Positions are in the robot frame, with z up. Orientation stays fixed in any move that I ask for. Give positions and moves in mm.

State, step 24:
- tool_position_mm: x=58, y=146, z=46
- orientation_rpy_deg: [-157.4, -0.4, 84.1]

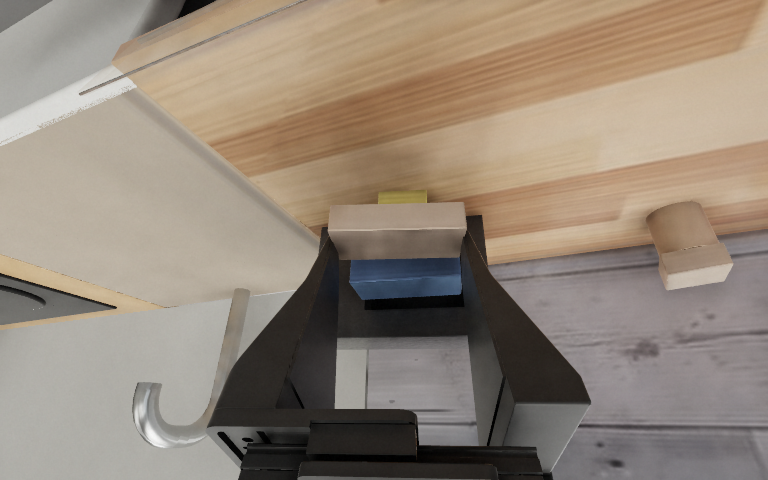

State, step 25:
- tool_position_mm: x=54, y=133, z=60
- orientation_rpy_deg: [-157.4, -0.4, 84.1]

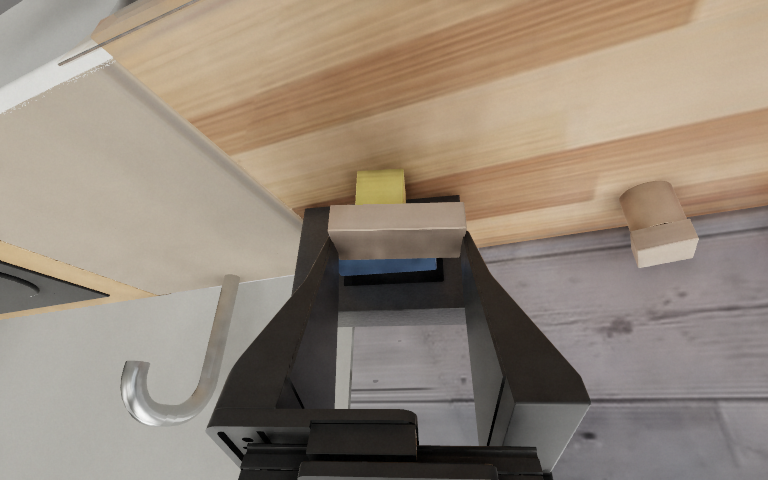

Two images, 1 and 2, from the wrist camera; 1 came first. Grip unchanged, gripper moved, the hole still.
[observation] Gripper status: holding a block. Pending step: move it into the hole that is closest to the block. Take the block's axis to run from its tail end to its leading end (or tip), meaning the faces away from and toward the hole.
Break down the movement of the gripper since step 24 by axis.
x=-4, y=-13, z=14
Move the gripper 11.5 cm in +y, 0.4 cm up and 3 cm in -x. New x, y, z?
x=24, y=248, z=64
